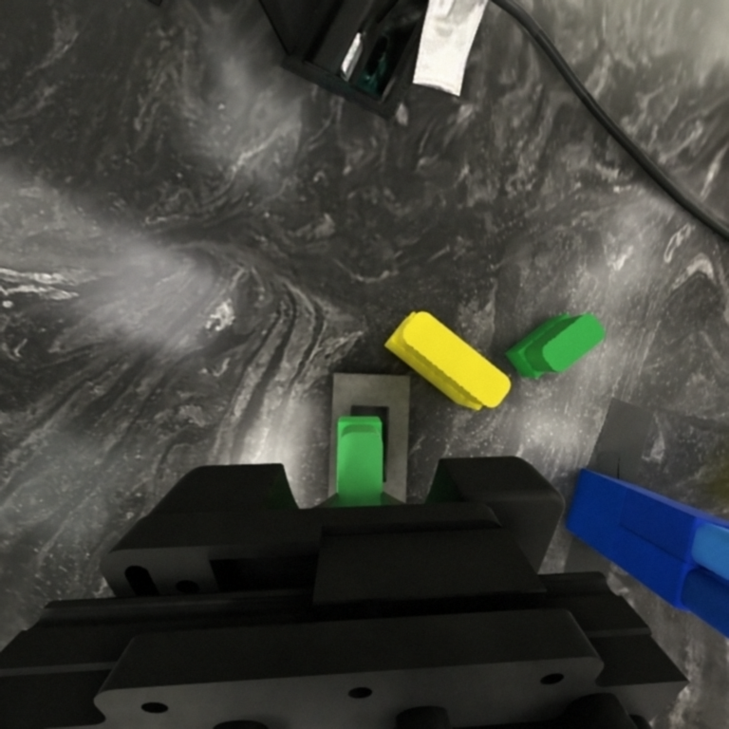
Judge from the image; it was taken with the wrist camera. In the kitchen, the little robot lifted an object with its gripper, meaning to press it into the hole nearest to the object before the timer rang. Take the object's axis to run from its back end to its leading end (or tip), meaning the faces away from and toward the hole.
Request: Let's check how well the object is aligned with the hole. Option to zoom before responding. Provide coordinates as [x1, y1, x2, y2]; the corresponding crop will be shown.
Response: [270, 350, 440, 520]
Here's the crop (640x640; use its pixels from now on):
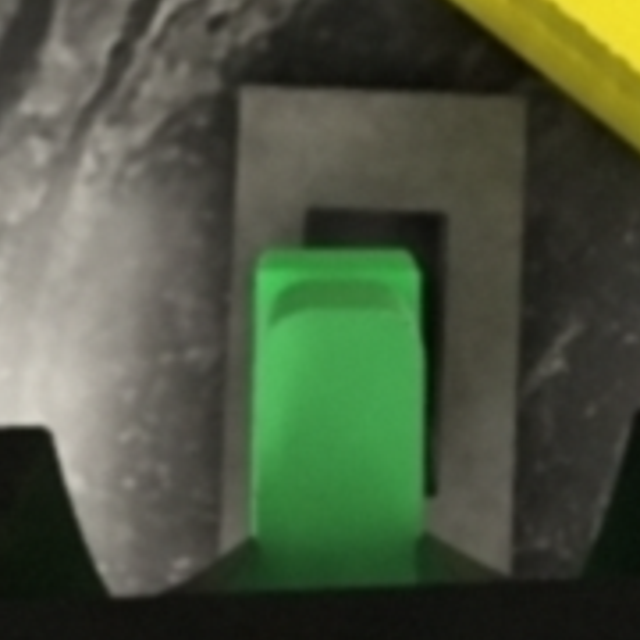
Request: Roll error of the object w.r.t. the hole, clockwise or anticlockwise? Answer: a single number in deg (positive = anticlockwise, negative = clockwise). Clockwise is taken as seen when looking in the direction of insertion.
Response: 2
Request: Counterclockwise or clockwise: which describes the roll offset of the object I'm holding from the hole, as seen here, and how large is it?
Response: Counterclockwise, 2°.
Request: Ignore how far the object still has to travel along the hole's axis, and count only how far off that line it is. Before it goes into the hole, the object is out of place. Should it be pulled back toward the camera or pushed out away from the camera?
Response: Pulled back
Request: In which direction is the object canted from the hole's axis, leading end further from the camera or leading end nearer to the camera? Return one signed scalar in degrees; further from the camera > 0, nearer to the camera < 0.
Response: 0
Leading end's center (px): (334, 399)
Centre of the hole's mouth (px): (371, 352)
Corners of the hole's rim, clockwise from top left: (304, 207), (449, 212), (438, 498), (292, 495)
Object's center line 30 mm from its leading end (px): (338, 467)
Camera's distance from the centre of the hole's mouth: 20.3 cm
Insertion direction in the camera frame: [-0.05, 0.03, 1.00]
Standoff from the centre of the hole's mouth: 16 mm
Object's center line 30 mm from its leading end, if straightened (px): (339, 467)
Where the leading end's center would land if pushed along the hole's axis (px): (332, 371)
